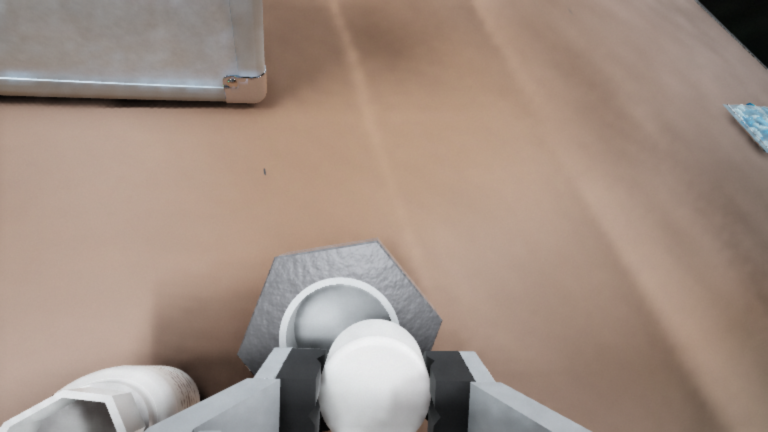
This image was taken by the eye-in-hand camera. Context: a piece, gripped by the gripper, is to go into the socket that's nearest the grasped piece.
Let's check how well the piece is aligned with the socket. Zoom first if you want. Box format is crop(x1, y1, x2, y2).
crop(230, 152, 510, 432)
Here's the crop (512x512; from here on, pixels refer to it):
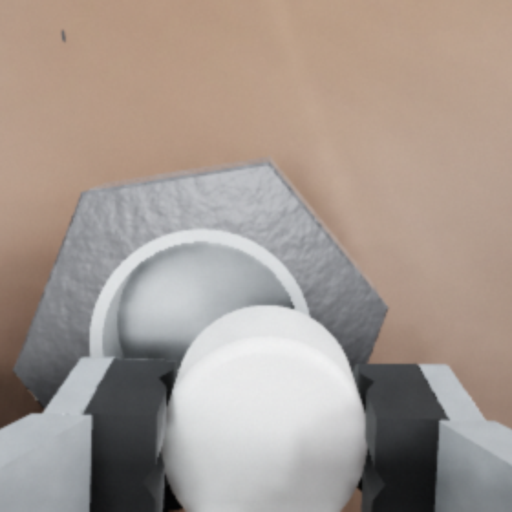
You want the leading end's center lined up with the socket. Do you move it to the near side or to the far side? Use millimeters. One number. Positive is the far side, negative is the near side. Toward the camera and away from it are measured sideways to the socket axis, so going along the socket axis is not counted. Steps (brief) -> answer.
Leading end at x=265, y=392, socket at x=201, y=340
Gap along the axis ≈ 1.0 mm
Pushed straight in, it lands at x=265, y=389
Its miss has a component of 38.6 px to the far side
Scale that way ≈ 5.95 px/mm
Offset = 38.6 / 5.95 = 6.5 mm
Final answer: -6.5
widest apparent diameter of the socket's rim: 198 px
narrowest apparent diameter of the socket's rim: 195 px
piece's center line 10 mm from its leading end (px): x=265, y=428
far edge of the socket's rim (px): x=185, y=438
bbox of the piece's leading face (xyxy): [176, 304, 352, 480]
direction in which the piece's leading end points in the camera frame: [-0.03, -0.01, 1.00]
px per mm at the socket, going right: 5.9
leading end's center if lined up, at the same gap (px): x=200, y=343
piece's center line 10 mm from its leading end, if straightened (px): x=264, y=427
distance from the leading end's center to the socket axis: 13.6 mm
